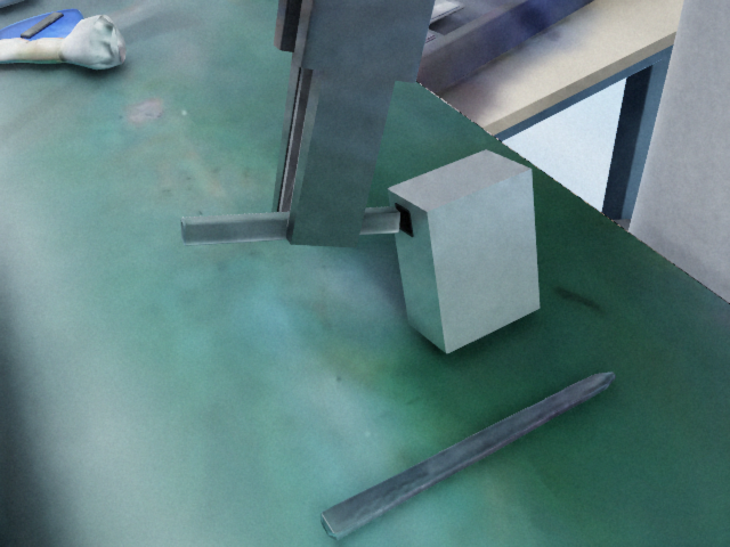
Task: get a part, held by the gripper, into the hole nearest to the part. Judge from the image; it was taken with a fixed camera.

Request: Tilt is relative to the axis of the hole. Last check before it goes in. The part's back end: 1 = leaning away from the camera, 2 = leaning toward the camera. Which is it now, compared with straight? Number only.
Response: 1
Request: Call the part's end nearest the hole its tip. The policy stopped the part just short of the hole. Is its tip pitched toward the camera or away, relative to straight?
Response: Its tip is pitched toward the camera.
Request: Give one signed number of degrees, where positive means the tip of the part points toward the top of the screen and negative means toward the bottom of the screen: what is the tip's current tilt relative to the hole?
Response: -18
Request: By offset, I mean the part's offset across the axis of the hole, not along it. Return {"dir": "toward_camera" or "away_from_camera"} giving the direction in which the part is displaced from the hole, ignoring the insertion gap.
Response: {"dir": "away_from_camera"}
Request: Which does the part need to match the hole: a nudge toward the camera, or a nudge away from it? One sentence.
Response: It needs a nudge toward the camera.
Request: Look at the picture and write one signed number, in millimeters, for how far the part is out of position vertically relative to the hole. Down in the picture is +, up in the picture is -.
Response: -0.9 mm
